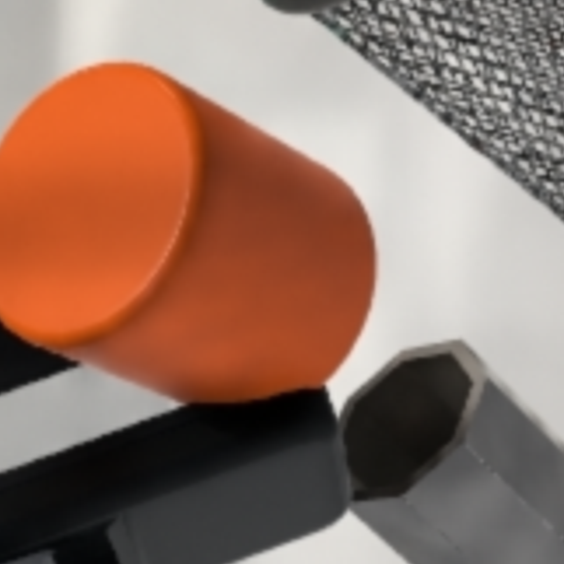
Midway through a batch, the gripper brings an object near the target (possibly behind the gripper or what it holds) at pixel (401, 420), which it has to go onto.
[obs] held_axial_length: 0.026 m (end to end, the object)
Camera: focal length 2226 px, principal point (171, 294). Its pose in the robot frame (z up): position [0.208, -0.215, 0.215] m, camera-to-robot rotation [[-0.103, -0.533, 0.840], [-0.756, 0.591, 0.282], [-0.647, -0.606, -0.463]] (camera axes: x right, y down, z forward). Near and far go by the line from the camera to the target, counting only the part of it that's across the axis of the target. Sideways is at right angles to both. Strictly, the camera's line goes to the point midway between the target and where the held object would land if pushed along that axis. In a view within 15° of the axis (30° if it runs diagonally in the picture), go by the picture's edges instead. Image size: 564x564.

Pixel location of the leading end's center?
(266, 290)

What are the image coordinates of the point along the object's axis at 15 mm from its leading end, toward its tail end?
(165, 241)

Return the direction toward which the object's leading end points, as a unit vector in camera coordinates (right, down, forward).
[0.60, 0.28, 0.75]

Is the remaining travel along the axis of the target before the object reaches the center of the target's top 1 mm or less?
no

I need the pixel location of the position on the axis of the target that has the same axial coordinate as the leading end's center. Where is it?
(267, 290)

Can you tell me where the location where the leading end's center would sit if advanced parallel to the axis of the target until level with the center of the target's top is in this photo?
(400, 420)

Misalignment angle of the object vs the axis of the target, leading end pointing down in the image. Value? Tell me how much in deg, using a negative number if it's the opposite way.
-11

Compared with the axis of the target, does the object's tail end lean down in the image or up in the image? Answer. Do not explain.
down

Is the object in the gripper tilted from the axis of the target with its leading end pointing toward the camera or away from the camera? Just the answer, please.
away

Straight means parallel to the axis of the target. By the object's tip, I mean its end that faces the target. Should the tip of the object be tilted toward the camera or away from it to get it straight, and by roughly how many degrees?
Toward the camera, 23°

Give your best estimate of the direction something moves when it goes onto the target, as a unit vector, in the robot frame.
[0.00, 0.00, -1.00]

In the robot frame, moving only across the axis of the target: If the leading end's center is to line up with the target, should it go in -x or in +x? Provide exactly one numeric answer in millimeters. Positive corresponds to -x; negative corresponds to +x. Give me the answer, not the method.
0.1
